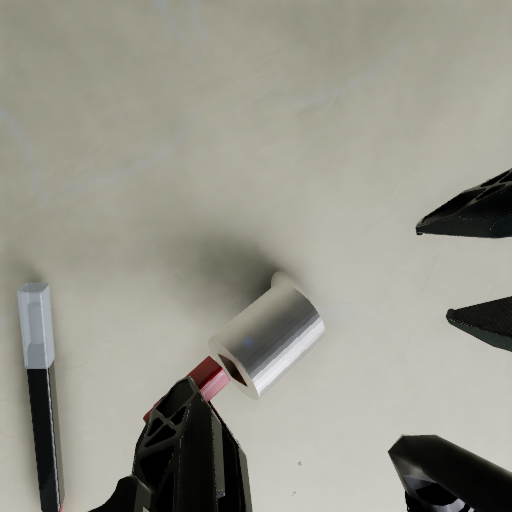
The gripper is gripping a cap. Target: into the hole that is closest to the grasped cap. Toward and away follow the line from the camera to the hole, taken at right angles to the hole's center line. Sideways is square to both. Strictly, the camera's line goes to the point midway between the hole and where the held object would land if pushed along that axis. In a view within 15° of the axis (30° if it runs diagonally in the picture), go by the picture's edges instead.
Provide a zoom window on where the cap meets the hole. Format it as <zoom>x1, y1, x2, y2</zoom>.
<zoom>170, 300, 270, 400</zoom>
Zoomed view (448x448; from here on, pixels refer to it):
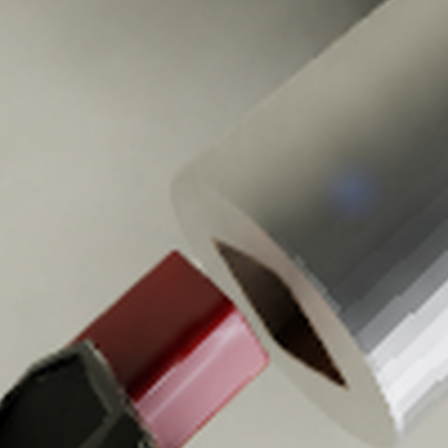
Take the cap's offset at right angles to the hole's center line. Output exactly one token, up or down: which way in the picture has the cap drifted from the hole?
up
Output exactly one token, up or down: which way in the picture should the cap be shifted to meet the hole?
down
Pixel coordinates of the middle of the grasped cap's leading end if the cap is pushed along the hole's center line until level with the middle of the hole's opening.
x=261, y=270
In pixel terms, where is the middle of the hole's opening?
x=279, y=312
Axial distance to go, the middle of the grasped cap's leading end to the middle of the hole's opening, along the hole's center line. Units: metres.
0.005 m
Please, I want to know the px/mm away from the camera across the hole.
2.4
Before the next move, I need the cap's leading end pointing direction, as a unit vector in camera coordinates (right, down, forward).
[0.72, -0.60, 0.35]
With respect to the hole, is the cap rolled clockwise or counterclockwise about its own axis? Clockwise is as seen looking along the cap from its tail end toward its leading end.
Clockwise
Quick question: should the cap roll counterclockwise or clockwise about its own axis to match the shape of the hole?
Counterclockwise
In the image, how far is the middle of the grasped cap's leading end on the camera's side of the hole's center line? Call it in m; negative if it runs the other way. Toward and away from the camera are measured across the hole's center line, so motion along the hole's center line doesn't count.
0.005
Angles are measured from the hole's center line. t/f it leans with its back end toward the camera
false
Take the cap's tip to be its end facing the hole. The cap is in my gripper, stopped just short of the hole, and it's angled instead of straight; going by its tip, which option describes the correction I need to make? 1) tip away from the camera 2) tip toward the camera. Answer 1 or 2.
1
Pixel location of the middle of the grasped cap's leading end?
x=222, y=304
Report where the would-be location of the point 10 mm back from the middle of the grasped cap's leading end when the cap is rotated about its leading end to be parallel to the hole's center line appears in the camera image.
x=139, y=376
